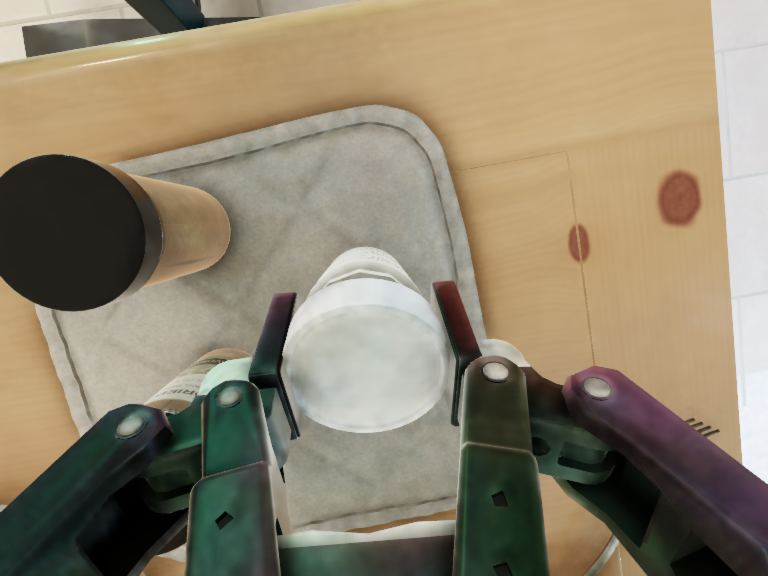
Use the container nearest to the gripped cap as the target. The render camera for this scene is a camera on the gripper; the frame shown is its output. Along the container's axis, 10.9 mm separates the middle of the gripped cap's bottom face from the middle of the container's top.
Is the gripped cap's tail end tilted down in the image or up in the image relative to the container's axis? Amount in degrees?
22° down
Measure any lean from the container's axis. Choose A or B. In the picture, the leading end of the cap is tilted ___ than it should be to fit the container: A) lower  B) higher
B
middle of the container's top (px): (365, 333)
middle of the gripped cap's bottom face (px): (366, 345)
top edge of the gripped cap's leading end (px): (366, 276)
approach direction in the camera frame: [-0.05, -0.15, 0.99]
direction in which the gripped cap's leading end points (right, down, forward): [-0.05, -0.51, 0.86]
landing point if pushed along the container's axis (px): (365, 334)
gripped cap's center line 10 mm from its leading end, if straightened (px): (366, 356)
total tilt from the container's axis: 22°
